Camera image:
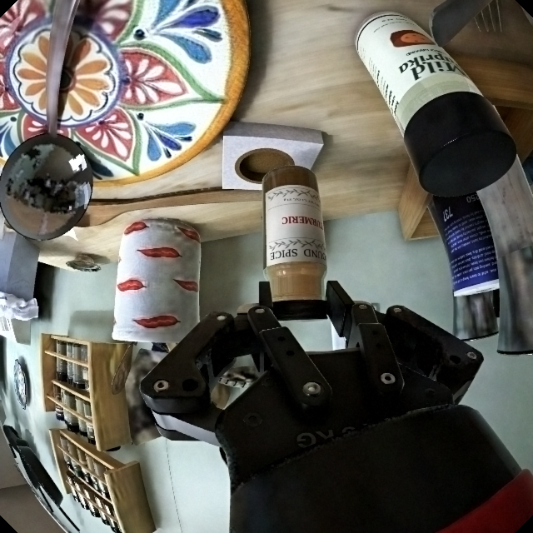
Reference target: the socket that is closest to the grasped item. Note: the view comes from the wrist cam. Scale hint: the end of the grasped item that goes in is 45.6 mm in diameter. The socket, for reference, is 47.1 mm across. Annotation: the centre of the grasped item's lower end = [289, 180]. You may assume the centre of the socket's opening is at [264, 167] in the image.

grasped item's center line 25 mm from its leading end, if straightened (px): [292, 206]
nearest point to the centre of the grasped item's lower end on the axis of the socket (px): [265, 192]
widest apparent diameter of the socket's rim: 51 px
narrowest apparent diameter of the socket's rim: 30 px
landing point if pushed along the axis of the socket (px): [287, 155]
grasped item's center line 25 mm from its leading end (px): [291, 206]
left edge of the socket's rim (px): [239, 170]
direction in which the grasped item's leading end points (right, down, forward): [-0.02, -0.97, 0.26]
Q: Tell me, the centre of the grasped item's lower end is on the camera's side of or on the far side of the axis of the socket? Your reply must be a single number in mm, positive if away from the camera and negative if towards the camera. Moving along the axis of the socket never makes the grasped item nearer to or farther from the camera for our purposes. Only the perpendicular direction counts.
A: -16
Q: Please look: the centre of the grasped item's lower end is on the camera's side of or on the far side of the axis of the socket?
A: camera's side
